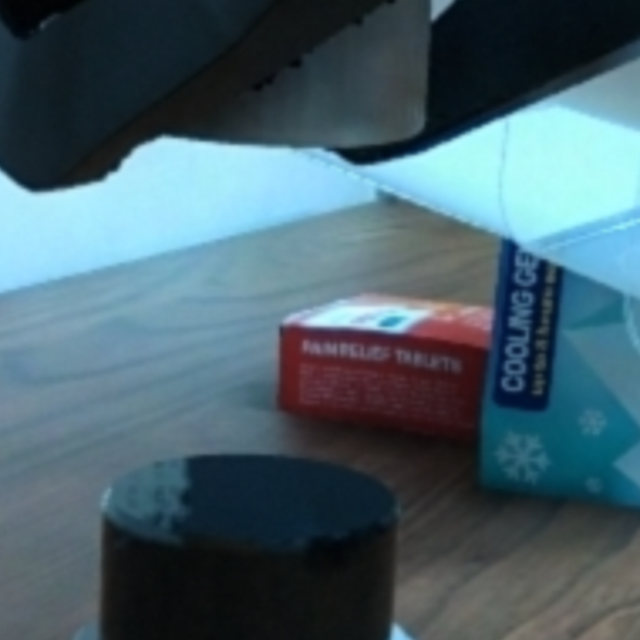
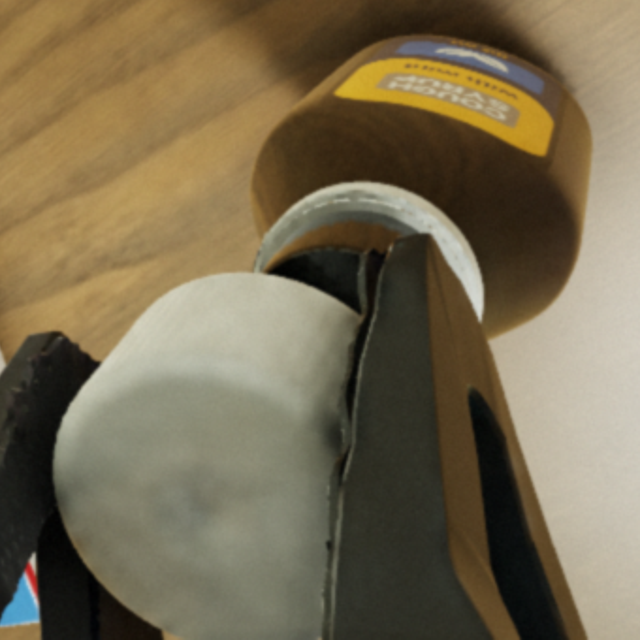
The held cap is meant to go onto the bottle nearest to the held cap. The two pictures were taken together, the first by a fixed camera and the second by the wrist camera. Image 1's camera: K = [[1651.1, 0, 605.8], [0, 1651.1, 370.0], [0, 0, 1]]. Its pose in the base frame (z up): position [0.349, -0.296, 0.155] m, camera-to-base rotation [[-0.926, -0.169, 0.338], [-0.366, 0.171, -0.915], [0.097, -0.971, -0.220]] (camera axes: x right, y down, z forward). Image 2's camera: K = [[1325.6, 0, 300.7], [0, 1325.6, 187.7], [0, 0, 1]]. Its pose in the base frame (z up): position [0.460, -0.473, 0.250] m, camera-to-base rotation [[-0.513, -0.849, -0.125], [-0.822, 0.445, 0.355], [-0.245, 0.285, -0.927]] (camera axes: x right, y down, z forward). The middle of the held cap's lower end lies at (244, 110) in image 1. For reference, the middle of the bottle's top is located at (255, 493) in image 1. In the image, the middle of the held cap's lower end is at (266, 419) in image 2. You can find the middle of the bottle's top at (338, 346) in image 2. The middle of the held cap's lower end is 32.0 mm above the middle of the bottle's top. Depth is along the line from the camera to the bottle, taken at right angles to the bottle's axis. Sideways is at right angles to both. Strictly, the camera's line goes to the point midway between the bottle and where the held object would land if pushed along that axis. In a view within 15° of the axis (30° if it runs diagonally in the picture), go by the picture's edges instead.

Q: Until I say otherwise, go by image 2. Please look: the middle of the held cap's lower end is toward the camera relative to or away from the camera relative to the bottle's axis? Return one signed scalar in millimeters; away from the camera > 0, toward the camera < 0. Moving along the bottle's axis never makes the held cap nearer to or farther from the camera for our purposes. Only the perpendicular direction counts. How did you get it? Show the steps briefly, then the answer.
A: Image 2: leading end at (266, 419), bottle at (338, 346)
Image 1: leading end at (244, 110), bottle at (255, 493)
Let g be the gap along the axis, d the offset away from image 2's camera, and s the offset to the right in image 2
s ≈ -2.7 mm
In image 2 it looks 9.2 mm out along the axis: 0.45 g + 0.89 d + 0.02 s = 9.2
In image 1 it looks 32.3 mm out along the axis: 0.95 g - 0.31 d - 0.01 s = 32.3
Solving: g = 32.1 mm, d = -5.8 mm
Answer: -5.8

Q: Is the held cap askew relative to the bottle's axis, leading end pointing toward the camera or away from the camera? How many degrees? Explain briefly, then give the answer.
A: If it were straight, the held cap would be seen about 31° from end-on
It's seen about 36° from end-on
Its back end leans 36 - 31 = 5° away from the camera, so its leading end points toward the camera
Answer: toward, 5 degrees
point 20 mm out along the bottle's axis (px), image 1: (267, 264)
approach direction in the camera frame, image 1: [-0.10, 0.97, 0.22]
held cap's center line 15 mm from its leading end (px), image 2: (211, 511)
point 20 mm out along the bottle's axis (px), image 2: (295, 423)
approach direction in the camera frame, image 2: [0.25, -0.29, 0.93]
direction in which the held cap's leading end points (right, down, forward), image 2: [0.28, -0.36, 0.89]
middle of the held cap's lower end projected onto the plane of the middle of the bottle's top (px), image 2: (341, 295)
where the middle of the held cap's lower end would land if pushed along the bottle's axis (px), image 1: (227, 471)
